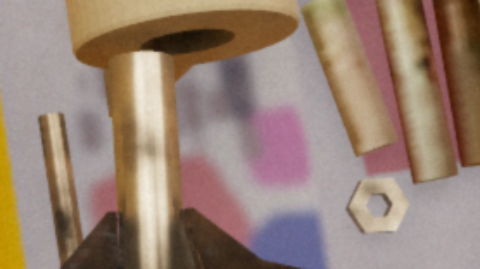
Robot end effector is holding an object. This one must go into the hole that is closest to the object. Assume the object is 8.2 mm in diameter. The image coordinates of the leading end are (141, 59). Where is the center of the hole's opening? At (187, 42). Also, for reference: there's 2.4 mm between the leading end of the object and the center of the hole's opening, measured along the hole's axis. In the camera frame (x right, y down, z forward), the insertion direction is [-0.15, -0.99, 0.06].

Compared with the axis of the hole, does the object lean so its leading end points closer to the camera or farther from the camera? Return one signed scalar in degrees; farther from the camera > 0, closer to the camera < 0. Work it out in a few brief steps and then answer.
If it were straight, the object would be seen about 77° from end-on
It's seen about 77° from end-on
Its tail end leans 77 - 77 = 0°
Answer: 0
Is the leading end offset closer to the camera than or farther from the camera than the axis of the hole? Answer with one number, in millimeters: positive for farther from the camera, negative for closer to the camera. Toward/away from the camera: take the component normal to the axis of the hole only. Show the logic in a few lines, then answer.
Leading end at (141, 59), hole at (187, 42)
Gap along the axis ≈ 2.4 mm
Pushed straight in, it lands at (138, 41)
Its miss has a component of 8.1 px closer to the camera
Scale that way ≈ 1.77 px/mm
Offset = 8.1 / 1.77 = 4.6 mm
Answer: -4.6
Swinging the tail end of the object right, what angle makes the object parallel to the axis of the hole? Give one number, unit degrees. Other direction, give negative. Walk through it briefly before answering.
Leading end at (141, 59)
20 mm back along its center line: (150, 211)
If it were straight, that would be at (162, 210)
The difference has a component of 12.3 px left
At about 7.78 px/mm, that's 12.3 / 7.78 = 1.6 mm
Its tail end leans asin(1.6 / 20) = 5° that way, so its leading end points right
Answer: 5
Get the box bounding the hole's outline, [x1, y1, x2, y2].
[138, 28, 236, 55]
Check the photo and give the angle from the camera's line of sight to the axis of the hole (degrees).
77
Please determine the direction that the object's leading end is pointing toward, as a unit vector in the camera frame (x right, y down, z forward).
[-0.07, -0.99, 0.08]
